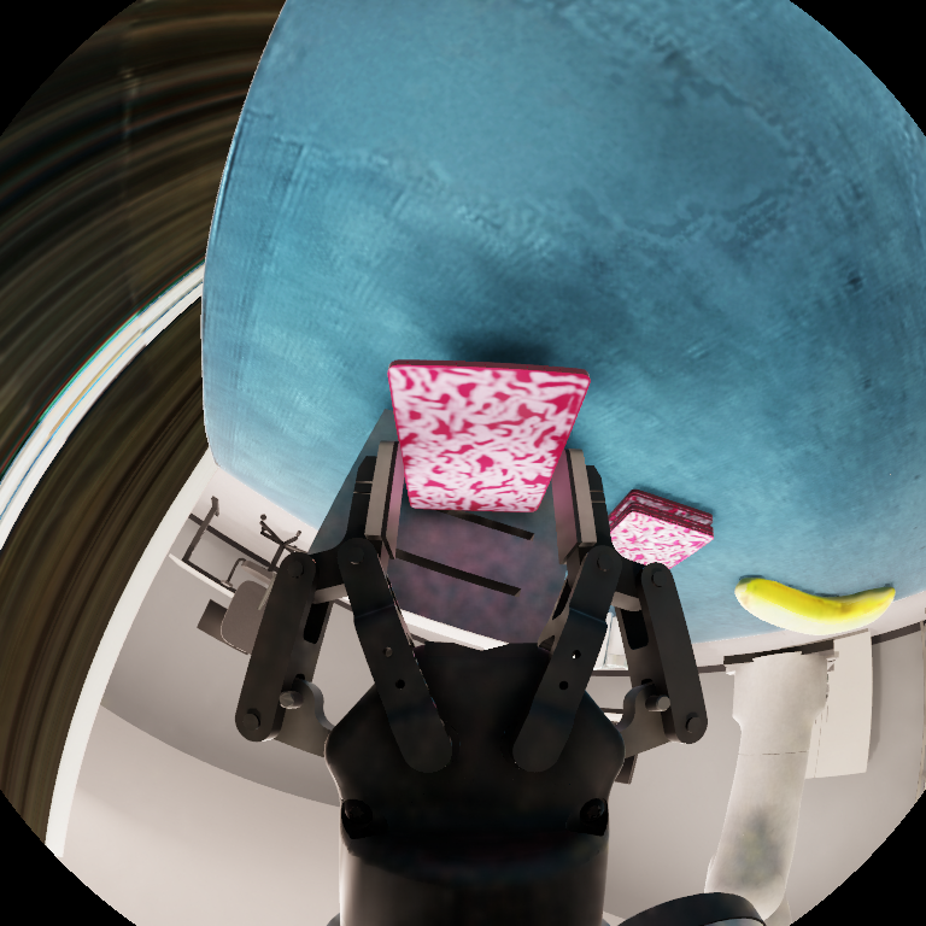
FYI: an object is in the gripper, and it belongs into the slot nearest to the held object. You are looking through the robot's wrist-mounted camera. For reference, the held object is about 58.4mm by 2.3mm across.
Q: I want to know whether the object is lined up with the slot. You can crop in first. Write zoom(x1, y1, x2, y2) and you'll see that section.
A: zoom(320, 350, 580, 610)
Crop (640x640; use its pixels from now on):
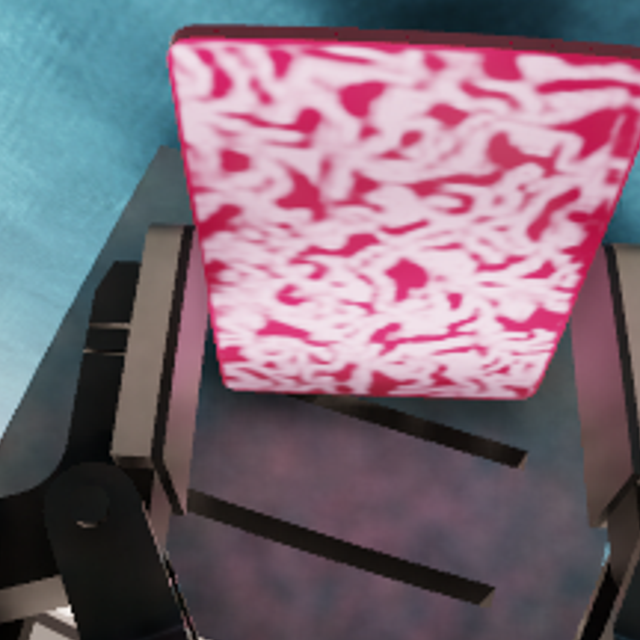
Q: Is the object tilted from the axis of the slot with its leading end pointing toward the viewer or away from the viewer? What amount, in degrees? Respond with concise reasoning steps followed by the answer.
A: Leading end at (379,390)
50 mm back along its center line: (399,235)
If it were straight, that would be at (426,232)
The difference has a component of 10.1 px toward the viewer
At about 5.48 px/mm, that's 10.1 / 5.48 = 1.8 mm
Its back end leans asin(1.8 / 50) = 2° that way, so its leading end points away from the viewer
Answer: 2° away
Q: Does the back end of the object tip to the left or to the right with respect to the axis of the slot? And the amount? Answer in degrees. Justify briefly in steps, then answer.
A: Leading end at (379,390)
50 mm back along its center line: (399,235)
If it were straight, that would be at (426,232)
The difference has a component of 25.1 px to the left
At about 6.94 px/mm, that's 25.1 / 6.94 = 3.6 mm
Its back end leans asin(3.6 / 50) = 4° that way, so its leading end points to the right
Answer: 4° left
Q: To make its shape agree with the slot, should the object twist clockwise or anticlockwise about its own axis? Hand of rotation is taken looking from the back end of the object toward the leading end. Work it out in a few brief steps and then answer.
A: Across its leading end, its midline runs from (228,384) to (529,394)
Matched to the slot, that would run from (237,349) to (526,431)
So it's rolled about 16° anticlockwise
Answer: Clockwise
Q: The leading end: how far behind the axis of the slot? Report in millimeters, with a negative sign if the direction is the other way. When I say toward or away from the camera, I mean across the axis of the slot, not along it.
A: 2.7
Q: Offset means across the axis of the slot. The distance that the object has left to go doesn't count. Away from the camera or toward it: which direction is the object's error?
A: Away from the camera.
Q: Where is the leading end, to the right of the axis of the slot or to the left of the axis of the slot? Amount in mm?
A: 0.7 mm left
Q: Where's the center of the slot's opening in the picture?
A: (376,414)
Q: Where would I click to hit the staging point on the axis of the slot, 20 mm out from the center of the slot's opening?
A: (392,364)
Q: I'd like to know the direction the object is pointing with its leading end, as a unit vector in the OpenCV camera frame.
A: [-0.03, 0.54, 0.84]
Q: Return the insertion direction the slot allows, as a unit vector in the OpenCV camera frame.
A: [-0.11, 0.55, 0.82]
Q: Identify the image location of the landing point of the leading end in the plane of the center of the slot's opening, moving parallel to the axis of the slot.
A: (376,401)
